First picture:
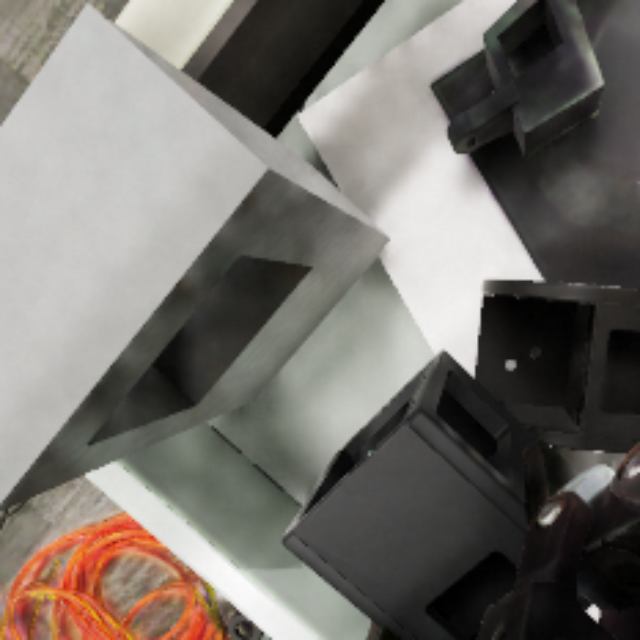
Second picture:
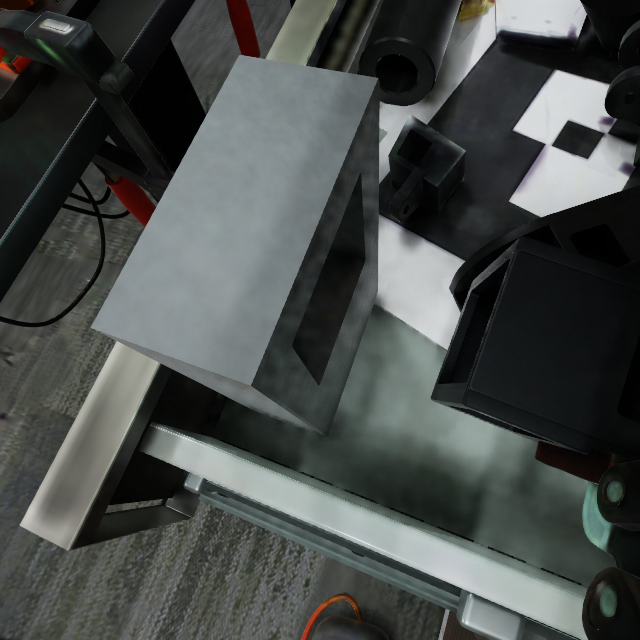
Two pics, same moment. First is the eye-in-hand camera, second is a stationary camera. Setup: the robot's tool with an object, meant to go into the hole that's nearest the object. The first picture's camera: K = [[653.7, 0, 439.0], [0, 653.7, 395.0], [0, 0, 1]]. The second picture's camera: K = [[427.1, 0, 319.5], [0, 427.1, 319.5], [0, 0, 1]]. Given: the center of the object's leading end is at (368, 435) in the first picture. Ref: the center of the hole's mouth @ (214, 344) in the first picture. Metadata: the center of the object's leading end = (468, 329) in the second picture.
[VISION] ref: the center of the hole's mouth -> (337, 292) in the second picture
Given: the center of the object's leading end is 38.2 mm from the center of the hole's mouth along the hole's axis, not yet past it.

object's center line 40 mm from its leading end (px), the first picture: (487, 544)
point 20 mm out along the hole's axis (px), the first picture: (283, 406)
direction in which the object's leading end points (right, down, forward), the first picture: [-0.72, -0.68, -0.15]
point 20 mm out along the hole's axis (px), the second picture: (405, 312)
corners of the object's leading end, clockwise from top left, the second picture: (472, 279), (522, 233), (461, 404), (428, 399)
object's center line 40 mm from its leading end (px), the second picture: (606, 380)
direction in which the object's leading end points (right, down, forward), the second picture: [-0.92, -0.36, 0.13]
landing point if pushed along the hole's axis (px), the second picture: (345, 293)
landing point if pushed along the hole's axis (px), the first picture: (246, 326)
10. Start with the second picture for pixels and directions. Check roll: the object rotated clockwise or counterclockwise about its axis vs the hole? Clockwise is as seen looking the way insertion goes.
counterclockwise
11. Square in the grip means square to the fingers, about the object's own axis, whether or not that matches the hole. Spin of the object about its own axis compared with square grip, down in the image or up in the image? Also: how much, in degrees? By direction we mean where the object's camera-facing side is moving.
down, 1 degree
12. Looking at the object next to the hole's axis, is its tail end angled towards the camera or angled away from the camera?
away
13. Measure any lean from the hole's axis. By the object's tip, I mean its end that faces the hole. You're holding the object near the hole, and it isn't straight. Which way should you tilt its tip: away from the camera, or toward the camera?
away
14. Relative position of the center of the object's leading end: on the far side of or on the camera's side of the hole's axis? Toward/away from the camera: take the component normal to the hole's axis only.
far side
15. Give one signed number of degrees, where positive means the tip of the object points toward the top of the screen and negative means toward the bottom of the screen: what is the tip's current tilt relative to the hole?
4
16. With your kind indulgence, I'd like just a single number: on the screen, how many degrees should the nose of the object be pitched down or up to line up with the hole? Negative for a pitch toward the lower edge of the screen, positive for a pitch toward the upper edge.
-4°
